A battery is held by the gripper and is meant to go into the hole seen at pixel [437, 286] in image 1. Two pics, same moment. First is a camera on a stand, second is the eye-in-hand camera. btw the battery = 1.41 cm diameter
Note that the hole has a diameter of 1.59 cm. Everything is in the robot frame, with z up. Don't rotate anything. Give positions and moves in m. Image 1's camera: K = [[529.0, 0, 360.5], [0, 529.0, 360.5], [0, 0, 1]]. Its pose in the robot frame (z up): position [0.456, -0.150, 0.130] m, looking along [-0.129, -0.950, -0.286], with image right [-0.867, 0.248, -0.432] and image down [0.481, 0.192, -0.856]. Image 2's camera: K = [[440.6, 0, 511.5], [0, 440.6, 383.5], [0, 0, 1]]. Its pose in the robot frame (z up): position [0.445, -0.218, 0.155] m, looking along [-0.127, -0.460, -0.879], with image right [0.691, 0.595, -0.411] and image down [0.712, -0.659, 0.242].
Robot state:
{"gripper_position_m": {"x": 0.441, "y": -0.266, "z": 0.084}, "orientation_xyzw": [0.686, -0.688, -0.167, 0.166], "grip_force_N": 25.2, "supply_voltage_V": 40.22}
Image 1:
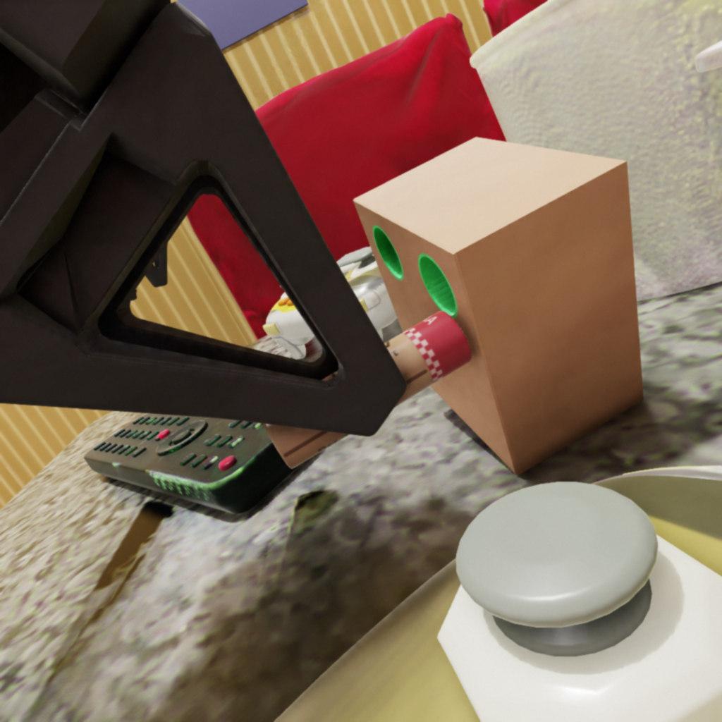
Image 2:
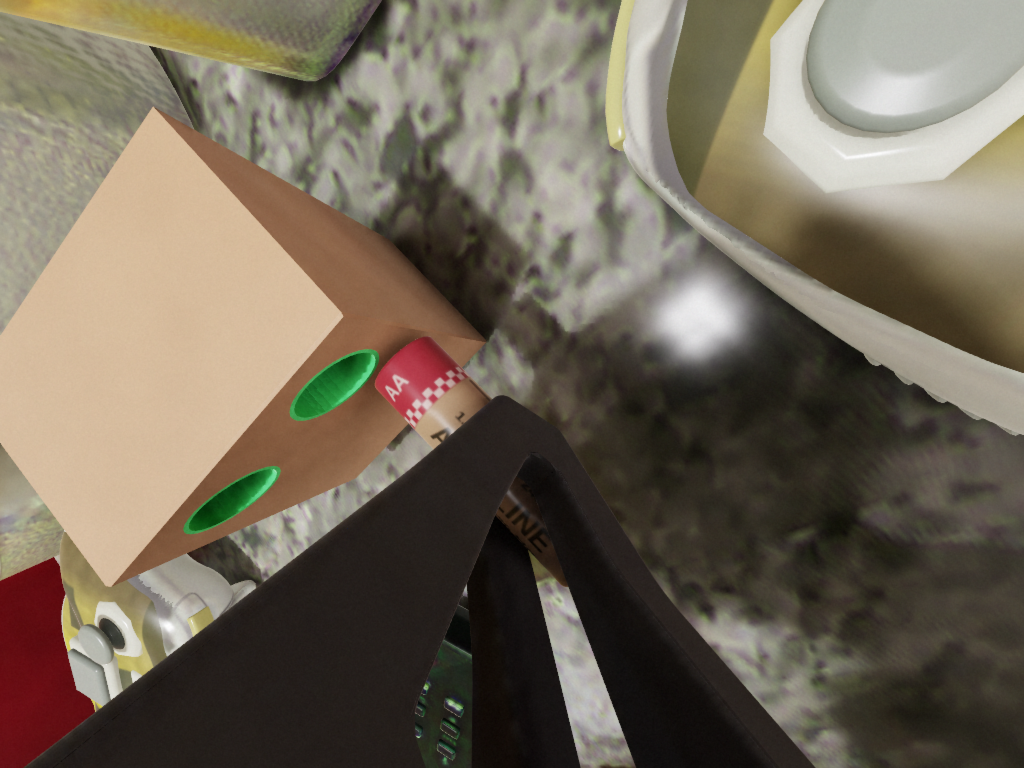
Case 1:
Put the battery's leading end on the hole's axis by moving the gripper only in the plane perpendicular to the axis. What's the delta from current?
{"x": 0.000, "y": -0.005, "z": 0.012}
